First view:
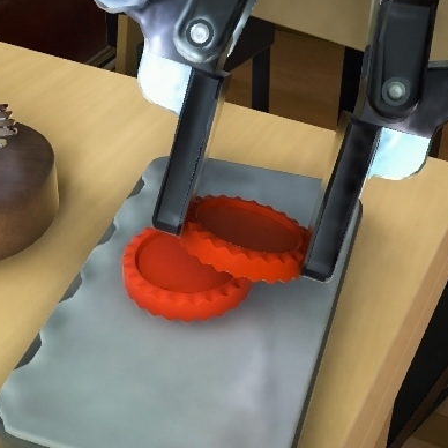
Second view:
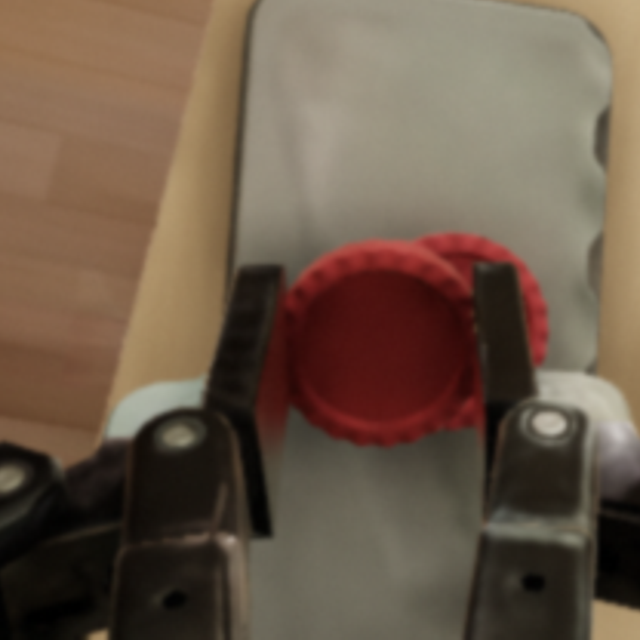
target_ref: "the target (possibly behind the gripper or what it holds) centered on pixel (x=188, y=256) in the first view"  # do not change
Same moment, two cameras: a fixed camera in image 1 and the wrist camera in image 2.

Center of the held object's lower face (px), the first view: x=242, y=248
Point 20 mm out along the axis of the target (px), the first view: x=188, y=188
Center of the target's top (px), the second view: x=456, y=331
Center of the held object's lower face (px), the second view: x=381, y=335
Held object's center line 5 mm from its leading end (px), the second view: x=380, y=348
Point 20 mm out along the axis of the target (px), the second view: x=485, y=346
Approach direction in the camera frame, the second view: [-0.28, 0.04, 0.96]
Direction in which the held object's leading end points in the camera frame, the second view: [-0.08, -0.23, 0.97]
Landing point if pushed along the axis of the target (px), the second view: x=376, y=332
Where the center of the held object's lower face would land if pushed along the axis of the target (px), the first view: x=241, y=265
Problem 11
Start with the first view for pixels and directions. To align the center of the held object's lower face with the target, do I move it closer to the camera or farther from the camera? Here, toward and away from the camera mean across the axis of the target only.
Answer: Farther
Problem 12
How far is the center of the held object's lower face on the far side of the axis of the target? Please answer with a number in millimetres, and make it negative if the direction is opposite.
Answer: -3
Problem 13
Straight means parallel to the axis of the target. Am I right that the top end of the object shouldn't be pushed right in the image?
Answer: Yes
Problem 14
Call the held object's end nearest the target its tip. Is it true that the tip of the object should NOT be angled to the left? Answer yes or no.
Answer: yes
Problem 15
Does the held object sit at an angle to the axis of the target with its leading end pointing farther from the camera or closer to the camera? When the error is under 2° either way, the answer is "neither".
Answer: Closer
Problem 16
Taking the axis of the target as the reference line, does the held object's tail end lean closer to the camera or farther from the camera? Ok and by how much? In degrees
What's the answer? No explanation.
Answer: Farther, 12.8°
